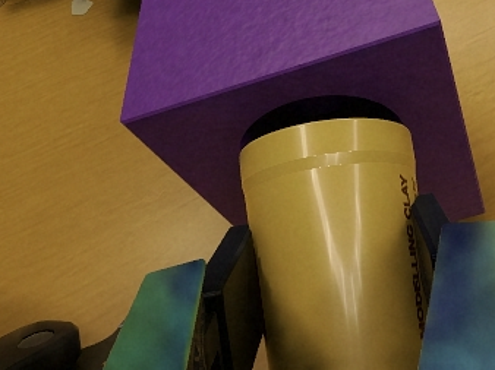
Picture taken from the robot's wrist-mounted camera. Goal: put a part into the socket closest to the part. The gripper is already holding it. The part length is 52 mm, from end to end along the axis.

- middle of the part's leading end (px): x=326, y=147
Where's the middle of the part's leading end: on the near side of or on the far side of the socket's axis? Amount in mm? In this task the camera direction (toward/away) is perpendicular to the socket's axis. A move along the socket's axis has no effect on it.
near side, 11 mm
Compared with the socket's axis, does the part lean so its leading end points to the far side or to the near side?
near side
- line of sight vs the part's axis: 74 degrees
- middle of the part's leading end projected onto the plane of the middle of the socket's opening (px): x=323, y=126
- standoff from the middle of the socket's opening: 7 mm
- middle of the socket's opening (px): x=324, y=149
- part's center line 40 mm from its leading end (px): x=349, y=318
